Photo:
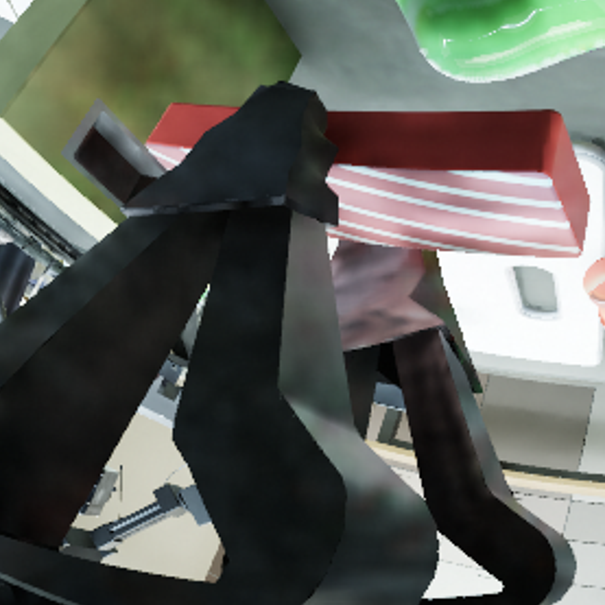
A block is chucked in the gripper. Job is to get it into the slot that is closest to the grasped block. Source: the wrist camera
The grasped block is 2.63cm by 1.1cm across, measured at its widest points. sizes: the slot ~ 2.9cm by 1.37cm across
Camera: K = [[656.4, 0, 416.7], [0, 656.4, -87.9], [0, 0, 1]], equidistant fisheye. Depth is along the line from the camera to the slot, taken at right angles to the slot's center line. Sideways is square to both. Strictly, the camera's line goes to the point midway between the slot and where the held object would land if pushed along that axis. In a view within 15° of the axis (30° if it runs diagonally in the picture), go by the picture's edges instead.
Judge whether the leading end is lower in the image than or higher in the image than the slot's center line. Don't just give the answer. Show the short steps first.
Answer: Leading end at (192, 162), slot at (125, 170)
Gap along the axis ≈ 27.5 mm
Pushed straight in, it lands at (110, 147)
Its miss has a component of 19.7 px toward the top of the picture
Scale that way ≈ 4.18 px/mm
Offset = 19.7 / 4.18 = 4.7 mm
Answer: higher
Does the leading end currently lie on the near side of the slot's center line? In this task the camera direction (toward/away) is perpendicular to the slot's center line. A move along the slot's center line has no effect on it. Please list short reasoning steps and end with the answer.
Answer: Leading end at (192, 162), slot at (125, 170)
Gap along the axis ≈ 27.5 mm
Pushed straight in, it lands at (110, 147)
Its miss has a component of 18.3 px to the near side
Scale that way ≈ 3.29 px/mm
Offset = 18.3 / 3.29 = 5.6 mm
Answer: yes
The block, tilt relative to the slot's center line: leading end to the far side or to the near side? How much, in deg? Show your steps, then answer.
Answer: If it were straight, the block would be seen about 45° from end-on
It's seen about 44° from end-on
Its tail end leans 45 - 44 = 1° to the near side, so its leading end points to the far side
Answer: far side, 1°
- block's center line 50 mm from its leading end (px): (411, 185)
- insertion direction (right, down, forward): [-0.90, 0.12, 0.42]
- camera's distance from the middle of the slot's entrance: 16.3 cm
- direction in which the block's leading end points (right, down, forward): [-0.89, 0.13, 0.44]
